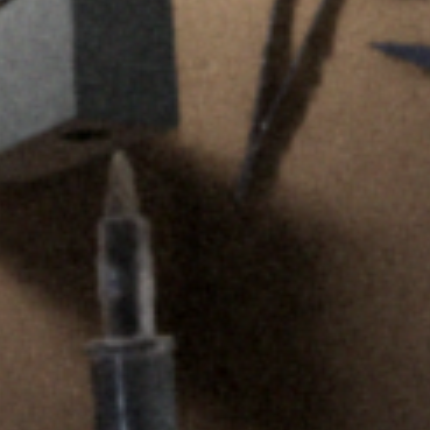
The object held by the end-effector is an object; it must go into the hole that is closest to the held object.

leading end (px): [119, 151]
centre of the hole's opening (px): [87, 135]
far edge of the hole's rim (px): [87, 141]
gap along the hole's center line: 7.5 mm
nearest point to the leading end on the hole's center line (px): [88, 168]
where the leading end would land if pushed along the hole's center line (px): [117, 116]
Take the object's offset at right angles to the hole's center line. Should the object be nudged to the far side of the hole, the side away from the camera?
Yes
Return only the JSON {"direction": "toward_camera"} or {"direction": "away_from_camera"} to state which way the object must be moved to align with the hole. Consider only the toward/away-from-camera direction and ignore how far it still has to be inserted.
{"direction": "away_from_camera"}
